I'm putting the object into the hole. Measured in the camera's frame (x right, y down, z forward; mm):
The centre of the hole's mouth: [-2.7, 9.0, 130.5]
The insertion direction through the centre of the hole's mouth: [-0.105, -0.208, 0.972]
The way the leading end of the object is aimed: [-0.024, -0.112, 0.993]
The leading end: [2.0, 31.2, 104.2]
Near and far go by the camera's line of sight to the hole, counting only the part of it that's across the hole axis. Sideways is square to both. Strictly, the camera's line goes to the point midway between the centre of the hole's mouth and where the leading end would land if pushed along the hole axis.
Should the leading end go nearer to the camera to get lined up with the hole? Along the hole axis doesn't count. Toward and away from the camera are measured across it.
yes
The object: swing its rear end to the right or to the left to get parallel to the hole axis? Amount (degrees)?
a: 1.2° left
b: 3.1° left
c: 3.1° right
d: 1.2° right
c
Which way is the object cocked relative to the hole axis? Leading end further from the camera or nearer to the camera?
further
